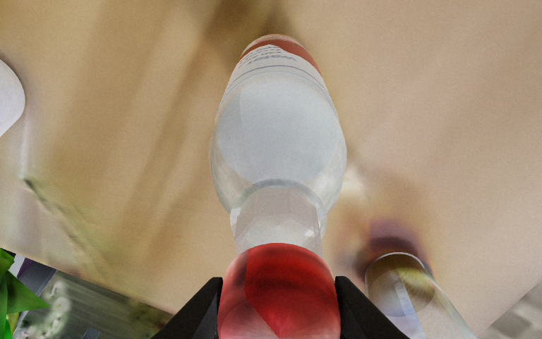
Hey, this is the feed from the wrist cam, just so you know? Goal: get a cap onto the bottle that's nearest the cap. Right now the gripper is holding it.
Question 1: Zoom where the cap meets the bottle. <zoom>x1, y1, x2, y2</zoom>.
<zoom>200, 129, 410, 339</zoom>
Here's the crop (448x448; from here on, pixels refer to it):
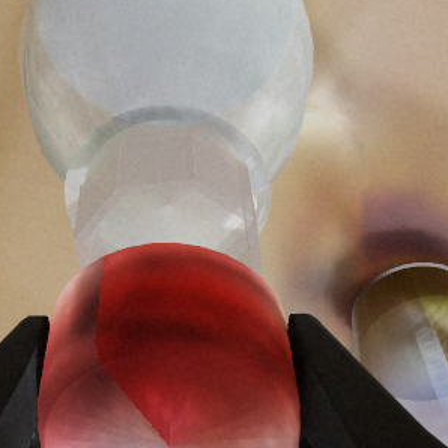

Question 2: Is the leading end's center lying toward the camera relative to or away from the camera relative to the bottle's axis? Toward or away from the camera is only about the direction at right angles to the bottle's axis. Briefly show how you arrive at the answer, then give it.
Leading end at (168, 339), bottle at (168, 258)
Gap along the axis ≈ 8.1 mm
Pushed straight on, it lands at (167, 298)
Its miss has a component of 39.8 px away from the camera
Scale that way ≈ 5.6 px/mm
Offset = 39.8 / 5.6 = 7.1 mm
Final answer: Away

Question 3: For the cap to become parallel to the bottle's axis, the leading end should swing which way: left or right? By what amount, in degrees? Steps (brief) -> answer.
Leading end at (168, 339)
10 mm back along its center line: (169, 397)
If it were straight, that would be at (169, 397)
The difference has a component of 0.2 px left
At about 8.05 px/mm, that's 0.2 / 8.05 = 0.0 mm
Its back end leans asin(0.0 / 10) = 0° that way
Final answer: 0°

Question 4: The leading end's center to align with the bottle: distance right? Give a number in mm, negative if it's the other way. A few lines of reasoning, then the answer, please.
Leading end at (168, 339), bottle at (168, 258)
Gap along the axis ≈ 8.1 mm
Pushed straight on, it lands at (167, 298)
Its miss has a component of 1.1 px left
Scale that way ≈ 7.08 px/mm
Offset = 1.1 / 7.08 = 0.2 mm
Final answer: +0.2

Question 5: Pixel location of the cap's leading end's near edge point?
(166, 241)

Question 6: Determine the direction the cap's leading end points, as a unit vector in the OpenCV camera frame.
[0.01, -0.46, 0.89]

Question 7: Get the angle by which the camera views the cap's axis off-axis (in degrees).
44°

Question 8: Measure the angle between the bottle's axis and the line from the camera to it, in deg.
38°

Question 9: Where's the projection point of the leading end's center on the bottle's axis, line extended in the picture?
(168, 298)
